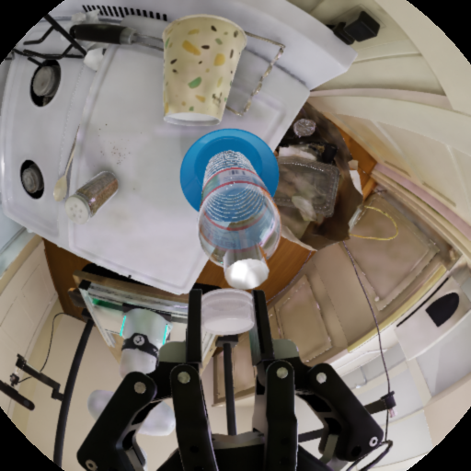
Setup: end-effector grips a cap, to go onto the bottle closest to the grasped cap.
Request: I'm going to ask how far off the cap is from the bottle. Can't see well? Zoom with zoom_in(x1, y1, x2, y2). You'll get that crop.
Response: zoom_in(140, 200, 290, 350)
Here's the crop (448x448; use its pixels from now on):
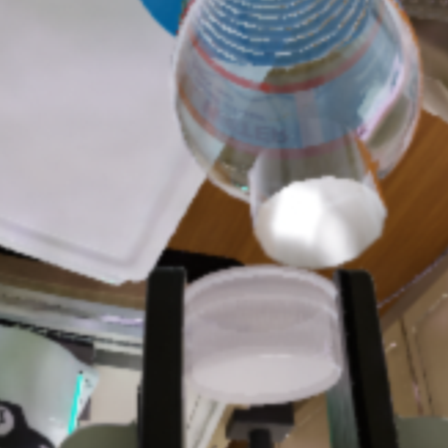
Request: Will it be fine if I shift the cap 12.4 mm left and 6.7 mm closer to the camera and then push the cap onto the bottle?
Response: Not yet. That move goes the wrong way. Swing the cap's tail end 9 deg closer to the camera, pivoting on its leading end. Move the cap 12.4 mm right and 6.7 mm closer to the camera. Then push it straight on.
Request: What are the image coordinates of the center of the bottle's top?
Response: [320, 227]
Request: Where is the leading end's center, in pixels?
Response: [258, 304]
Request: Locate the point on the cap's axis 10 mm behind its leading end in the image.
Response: [262, 356]
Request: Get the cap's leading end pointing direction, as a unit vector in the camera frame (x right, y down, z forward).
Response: [-0.08, -0.70, 0.71]
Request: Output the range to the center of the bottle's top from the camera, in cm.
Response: 11.0 cm
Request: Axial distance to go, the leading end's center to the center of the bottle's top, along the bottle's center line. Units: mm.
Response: 11.3 mm
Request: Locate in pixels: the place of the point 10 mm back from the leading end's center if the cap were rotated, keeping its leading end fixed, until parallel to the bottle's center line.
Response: [261, 352]
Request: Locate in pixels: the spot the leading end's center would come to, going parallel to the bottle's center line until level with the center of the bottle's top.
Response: [256, 257]
